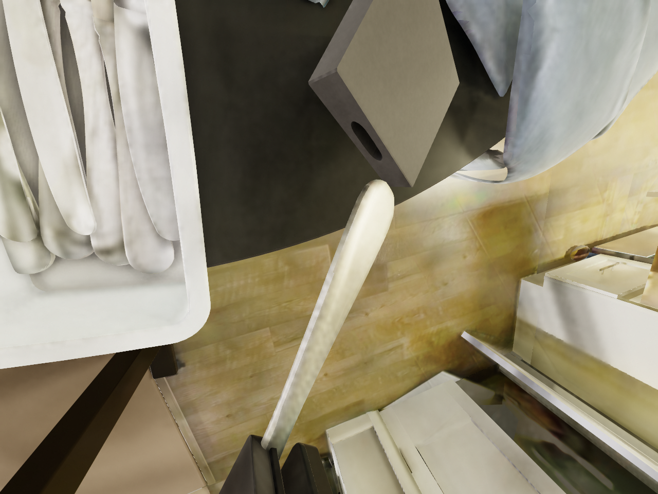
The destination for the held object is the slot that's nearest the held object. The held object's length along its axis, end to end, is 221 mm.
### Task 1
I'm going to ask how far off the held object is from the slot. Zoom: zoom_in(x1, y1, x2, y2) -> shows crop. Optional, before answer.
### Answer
zoom_in(260, 60, 560, 360)
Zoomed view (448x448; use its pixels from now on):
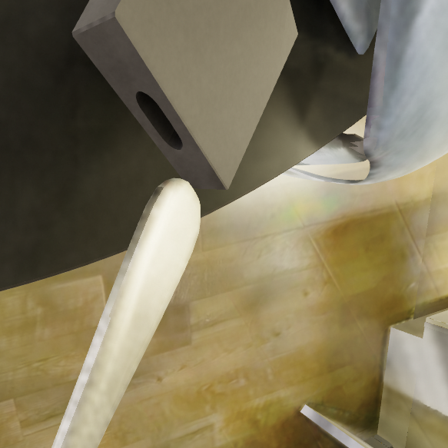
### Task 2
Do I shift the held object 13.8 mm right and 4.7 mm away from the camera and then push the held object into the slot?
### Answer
Not yet. That move goes the wrong way. Tilt the held object's rear end 6° away from the camera, pivoting on its leading end. Shift the held object 13.8 mm left and 4.7 mm away from the camera. Then push it straight in.
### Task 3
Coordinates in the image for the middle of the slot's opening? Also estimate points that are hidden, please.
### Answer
(160, 123)
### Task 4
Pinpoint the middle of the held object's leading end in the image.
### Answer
(189, 187)
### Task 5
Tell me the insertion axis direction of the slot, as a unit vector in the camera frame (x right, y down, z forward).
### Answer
[0.43, -0.89, 0.12]
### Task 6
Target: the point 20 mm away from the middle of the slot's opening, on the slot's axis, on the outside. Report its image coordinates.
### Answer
(128, 188)
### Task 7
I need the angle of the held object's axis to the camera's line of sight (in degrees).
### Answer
58
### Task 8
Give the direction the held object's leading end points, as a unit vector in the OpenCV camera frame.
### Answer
[0.42, -0.88, 0.22]
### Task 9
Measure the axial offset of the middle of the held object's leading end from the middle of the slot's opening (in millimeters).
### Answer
15.1
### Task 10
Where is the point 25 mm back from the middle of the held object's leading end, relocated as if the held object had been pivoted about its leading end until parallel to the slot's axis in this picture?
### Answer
(147, 278)
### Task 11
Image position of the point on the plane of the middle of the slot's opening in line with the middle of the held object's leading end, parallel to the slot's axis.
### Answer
(214, 135)
